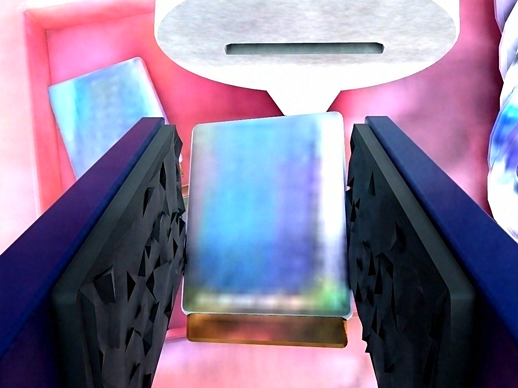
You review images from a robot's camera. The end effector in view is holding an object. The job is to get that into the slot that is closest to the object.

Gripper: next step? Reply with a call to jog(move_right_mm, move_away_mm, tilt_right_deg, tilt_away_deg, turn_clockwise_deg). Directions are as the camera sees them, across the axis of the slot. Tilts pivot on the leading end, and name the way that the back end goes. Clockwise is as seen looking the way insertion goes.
jog(6.4, 2.4, -2, 11, 3)

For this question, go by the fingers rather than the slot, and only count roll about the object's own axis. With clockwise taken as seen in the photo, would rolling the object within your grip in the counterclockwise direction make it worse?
Yes

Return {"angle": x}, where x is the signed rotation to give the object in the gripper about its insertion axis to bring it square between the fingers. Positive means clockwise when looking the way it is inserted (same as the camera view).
{"angle": 6.7}

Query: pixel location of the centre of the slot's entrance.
[303, 48]

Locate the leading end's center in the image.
[267, 115]

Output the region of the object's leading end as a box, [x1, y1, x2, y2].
[196, 107, 342, 122]

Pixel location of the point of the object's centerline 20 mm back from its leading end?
[267, 221]

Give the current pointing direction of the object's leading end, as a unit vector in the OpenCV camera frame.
[0.01, -0.95, 0.31]

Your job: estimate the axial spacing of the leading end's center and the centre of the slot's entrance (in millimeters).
14 mm

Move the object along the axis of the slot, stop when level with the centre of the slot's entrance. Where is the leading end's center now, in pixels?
[269, 43]

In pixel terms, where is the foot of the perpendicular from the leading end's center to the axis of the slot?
[302, 119]
